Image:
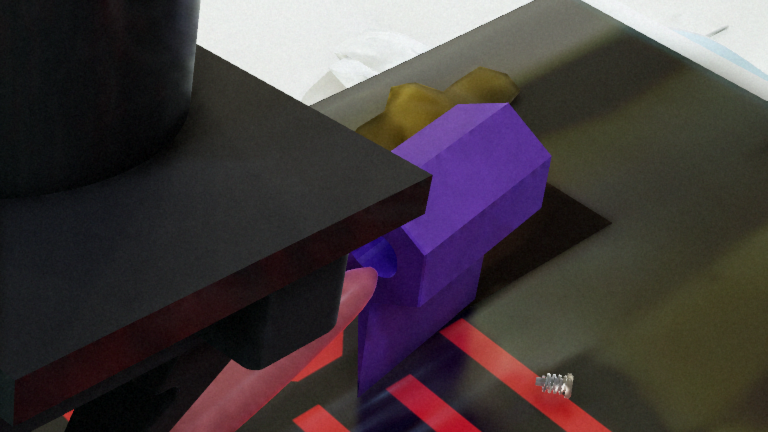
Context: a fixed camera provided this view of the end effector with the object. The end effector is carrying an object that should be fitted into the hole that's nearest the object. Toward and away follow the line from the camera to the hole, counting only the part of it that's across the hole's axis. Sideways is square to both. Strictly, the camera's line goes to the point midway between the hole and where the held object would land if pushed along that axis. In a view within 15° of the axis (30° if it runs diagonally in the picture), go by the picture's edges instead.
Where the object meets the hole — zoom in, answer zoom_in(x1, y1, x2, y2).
zoom_in(320, 180, 480, 340)
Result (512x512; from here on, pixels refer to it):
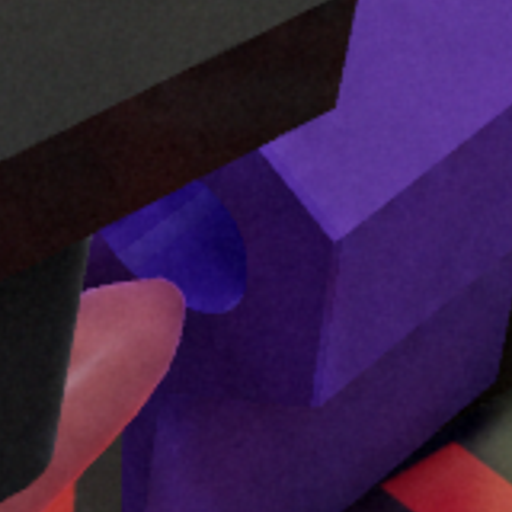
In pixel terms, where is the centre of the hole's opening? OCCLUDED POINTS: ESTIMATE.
(168, 230)
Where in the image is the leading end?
(170, 294)
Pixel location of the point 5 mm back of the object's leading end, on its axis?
(116, 340)
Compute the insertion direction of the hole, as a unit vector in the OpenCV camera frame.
[0.64, -0.47, 0.61]
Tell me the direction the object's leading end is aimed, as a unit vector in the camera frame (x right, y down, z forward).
[0.65, -0.54, 0.54]
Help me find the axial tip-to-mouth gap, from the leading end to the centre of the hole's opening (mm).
2.5
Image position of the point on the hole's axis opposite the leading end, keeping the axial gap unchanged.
(142, 249)
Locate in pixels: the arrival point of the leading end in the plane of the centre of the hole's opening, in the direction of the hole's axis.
(195, 274)
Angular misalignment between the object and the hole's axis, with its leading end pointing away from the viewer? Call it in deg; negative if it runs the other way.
-5
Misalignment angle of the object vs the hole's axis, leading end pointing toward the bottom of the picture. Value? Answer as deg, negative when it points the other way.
-3
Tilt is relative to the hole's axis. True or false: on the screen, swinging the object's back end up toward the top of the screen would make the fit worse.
False
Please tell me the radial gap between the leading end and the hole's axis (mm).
3.3
